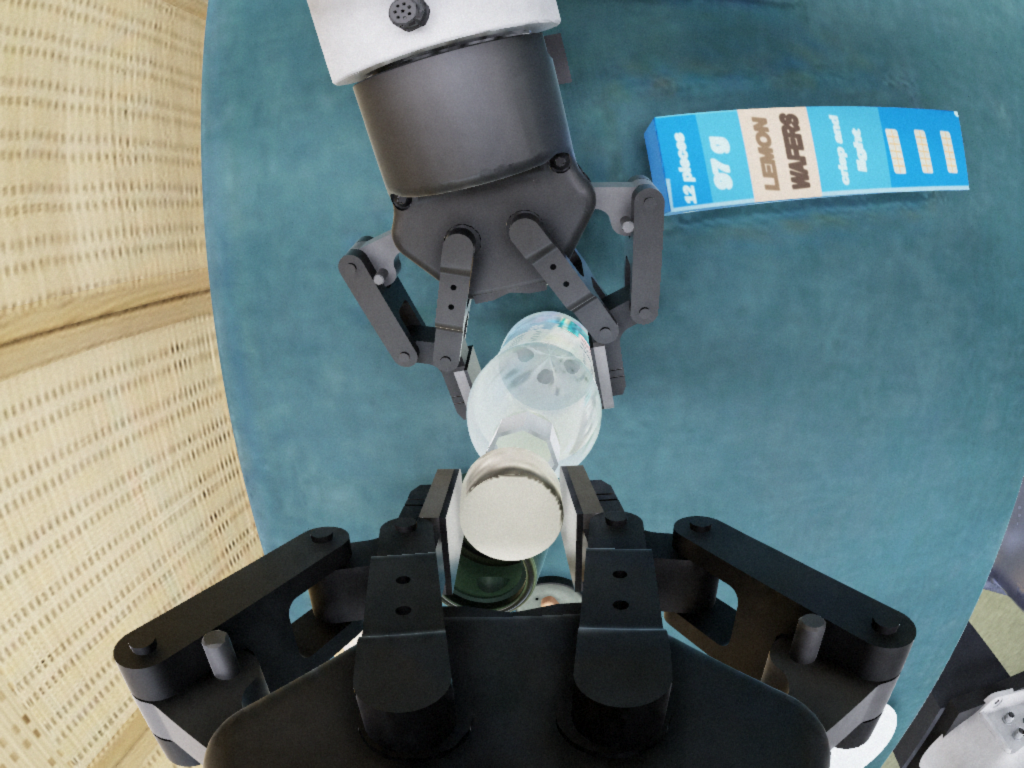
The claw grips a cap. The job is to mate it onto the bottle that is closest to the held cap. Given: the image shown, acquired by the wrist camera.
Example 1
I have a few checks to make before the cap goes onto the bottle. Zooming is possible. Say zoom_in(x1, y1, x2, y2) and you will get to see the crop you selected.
zoom_in(410, 390, 590, 570)
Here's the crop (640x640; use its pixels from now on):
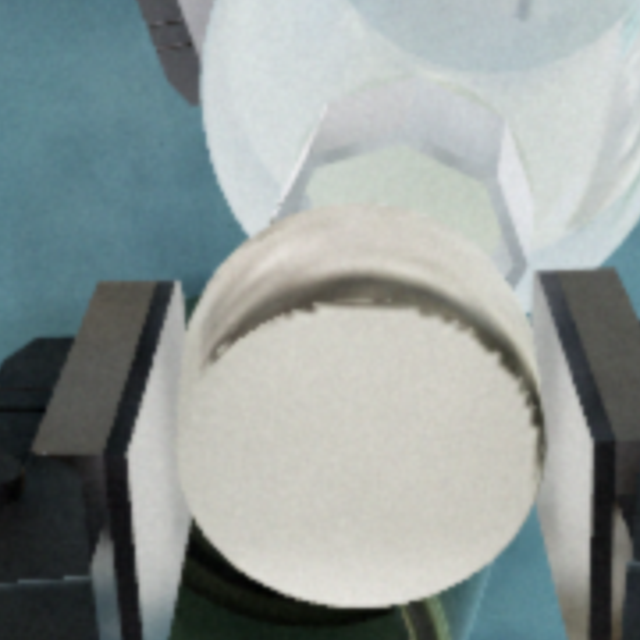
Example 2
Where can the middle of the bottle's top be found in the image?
[394, 253]
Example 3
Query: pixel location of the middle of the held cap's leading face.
[358, 354]
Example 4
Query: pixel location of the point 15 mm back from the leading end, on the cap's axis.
[360, 438]
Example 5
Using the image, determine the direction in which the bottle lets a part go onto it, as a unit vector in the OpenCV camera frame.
[0.13, -0.28, 0.95]
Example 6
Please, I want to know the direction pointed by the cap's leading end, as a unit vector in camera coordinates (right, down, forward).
[-0.02, -0.27, 0.96]
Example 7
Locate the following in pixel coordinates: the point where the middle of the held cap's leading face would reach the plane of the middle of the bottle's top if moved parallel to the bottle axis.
[379, 278]
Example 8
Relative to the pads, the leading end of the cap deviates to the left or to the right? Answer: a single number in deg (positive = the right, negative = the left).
0
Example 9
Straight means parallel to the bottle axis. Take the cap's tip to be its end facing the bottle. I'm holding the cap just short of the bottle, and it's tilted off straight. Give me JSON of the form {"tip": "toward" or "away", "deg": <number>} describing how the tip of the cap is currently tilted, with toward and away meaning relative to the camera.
{"tip": "away", "deg": 3}
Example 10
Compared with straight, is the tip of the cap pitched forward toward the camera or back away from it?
The tip is pitched back away from the camera.
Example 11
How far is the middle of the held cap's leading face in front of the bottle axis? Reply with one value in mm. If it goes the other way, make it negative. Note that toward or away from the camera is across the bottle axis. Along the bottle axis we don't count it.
-3.1
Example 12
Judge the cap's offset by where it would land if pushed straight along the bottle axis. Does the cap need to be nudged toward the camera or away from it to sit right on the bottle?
Toward it
